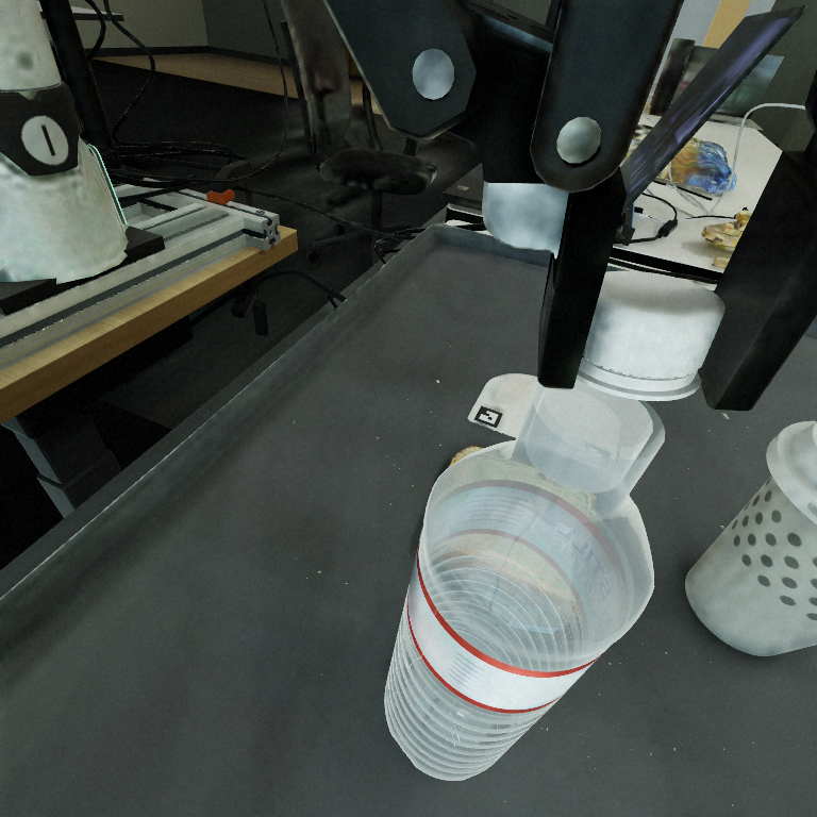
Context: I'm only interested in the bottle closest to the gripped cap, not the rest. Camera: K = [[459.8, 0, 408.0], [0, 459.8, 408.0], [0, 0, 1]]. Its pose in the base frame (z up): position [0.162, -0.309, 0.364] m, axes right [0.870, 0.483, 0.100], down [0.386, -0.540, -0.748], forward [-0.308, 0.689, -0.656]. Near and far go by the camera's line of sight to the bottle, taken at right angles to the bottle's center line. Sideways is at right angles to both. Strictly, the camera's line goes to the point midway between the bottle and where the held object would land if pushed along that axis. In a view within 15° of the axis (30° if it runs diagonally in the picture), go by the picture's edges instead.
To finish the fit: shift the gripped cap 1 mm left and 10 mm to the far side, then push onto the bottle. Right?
No. That move goes the wrong way. Swing the gripped cap's back end 8° right and 3° to the near side, pivoting on its leading end. Shift the gripped cap 1 mm left and 10 mm to the near side. Then slide it straight on.

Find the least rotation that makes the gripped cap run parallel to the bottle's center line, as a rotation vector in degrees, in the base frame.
[4, 8, 0]

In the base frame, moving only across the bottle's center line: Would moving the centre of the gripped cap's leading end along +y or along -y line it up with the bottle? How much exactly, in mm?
9 mm -y

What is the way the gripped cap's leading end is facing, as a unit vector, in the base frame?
[0.13, -0.06, -0.99]
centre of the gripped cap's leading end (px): x=626, y=367
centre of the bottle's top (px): x=596, y=407
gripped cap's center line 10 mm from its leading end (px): x=640, y=322
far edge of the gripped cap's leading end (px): x=638, y=342
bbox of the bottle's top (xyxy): [542, 374, 653, 447]
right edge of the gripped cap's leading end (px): x=699, y=386
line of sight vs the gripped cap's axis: 64°

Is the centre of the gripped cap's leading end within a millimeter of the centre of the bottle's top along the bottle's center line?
no
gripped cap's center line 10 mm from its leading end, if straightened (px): x=647, y=325
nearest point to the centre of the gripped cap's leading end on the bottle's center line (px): x=607, y=386
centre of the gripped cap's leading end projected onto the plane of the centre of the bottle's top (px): x=615, y=388
